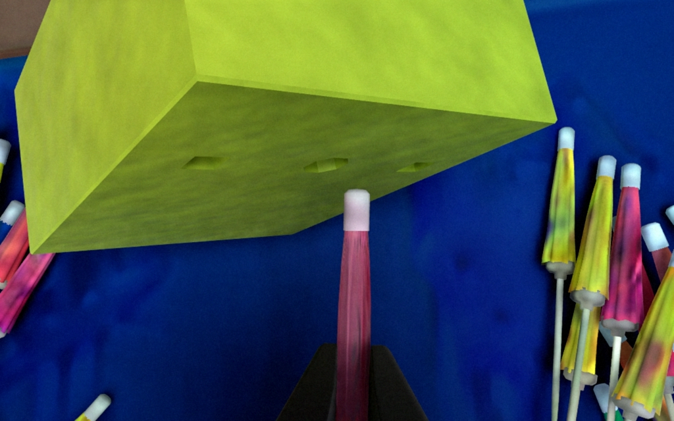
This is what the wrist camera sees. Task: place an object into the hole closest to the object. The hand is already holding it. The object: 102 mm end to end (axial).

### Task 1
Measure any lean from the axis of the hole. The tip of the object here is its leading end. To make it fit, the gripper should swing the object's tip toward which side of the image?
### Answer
Left
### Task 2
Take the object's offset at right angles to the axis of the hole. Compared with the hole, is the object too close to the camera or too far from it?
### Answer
Too close
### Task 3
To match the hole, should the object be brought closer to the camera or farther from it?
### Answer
Farther
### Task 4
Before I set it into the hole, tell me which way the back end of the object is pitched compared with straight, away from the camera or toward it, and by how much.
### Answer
Away from the camera by 10°
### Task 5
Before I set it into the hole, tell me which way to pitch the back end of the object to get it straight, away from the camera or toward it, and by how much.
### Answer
Toward the camera by 10°
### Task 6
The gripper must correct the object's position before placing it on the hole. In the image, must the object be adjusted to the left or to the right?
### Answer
To the left
